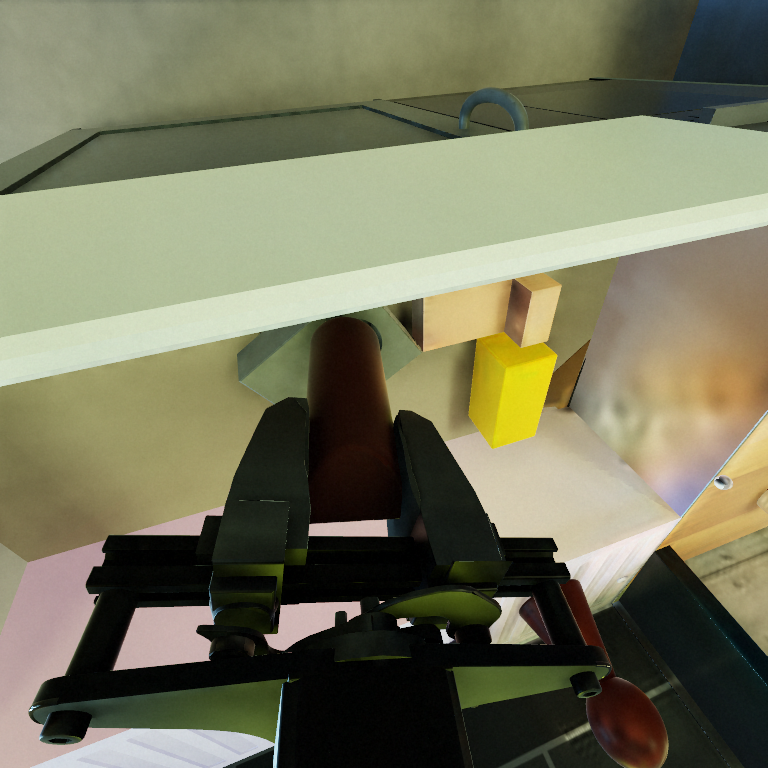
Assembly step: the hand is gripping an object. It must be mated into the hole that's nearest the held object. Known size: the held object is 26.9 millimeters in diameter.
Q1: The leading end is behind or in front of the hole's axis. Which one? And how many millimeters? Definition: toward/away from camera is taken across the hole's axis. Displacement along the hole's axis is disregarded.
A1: In front, 6.6 mm
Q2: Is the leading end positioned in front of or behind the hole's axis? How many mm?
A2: In front, 6.6 mm
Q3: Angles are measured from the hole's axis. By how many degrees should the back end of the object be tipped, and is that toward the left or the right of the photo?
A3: 11°, toward the right.
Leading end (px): (344, 346)
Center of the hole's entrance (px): (349, 348)
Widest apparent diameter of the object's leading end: 69 px
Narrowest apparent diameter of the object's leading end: 57 px
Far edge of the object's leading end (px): (355, 371)
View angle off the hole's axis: 36 degrees
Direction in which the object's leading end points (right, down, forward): [-0.11, -0.64, 0.76]
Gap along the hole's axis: 6.0 mm
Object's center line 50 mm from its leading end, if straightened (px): (384, 435)
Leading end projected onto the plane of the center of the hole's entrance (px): (341, 338)
